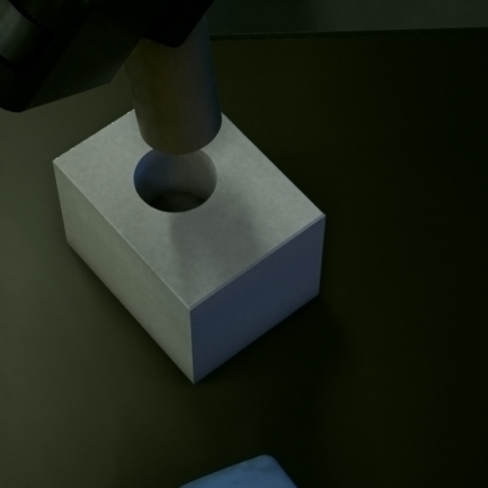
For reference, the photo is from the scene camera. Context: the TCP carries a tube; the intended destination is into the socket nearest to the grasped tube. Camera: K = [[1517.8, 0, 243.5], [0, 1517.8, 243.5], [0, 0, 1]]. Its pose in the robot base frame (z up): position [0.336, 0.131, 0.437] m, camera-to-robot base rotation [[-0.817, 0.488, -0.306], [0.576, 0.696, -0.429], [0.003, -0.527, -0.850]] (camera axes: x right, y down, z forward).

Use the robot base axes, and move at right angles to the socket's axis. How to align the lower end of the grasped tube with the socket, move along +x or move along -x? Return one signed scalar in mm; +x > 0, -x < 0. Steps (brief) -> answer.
Move right ≈ -2.5 mm, along [-0.86, 0.52, 0.00]
Move to the far side ≈ 1.5 mm, along [-0.52, -0.86, 0.00]
x: -2.5 × -0.86 + 1.5 × -0.52 = 1.4 mm
So: 1.4
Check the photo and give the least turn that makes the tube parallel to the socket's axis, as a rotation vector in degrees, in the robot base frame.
[-6, -2, 0]
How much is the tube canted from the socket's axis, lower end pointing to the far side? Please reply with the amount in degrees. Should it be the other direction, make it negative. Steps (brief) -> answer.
If it were straight, the tube would be seen about 36° from end-on
It's seen about 41° from end-on
Its top leans 41 - 36 = 5° to the far side, so its lower end points to the near side
So: -5
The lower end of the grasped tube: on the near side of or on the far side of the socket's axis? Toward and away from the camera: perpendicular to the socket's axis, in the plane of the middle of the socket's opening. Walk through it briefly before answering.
Lower end at (180, 122), socket at (175, 177)
Gap along the axis ≈ 30.4 mm
Pushed straight in, it lands at (183, 181)
Its miss has a component of 4.1 px to the near side
Scale that way ≈ 2.67 px/mm
Offset = 4.1 / 2.67 = 1.5 mm
So: Near side
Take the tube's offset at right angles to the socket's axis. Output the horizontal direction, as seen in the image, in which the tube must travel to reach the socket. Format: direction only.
left
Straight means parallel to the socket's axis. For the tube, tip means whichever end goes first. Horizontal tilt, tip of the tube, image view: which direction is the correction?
Left
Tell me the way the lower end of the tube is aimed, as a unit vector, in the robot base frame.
[-0.04, 0.11, -0.99]
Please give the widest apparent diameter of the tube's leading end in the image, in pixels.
84 px
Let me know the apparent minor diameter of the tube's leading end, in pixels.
63 px
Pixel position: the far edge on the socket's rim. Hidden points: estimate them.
(173, 143)
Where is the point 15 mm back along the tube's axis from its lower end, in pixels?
(173, 88)
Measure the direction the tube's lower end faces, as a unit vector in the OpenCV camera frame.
[0.09, 0.58, 0.81]
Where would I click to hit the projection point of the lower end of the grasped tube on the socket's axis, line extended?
(171, 118)
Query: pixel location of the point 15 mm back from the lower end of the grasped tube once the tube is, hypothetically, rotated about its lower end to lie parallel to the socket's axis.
(178, 91)
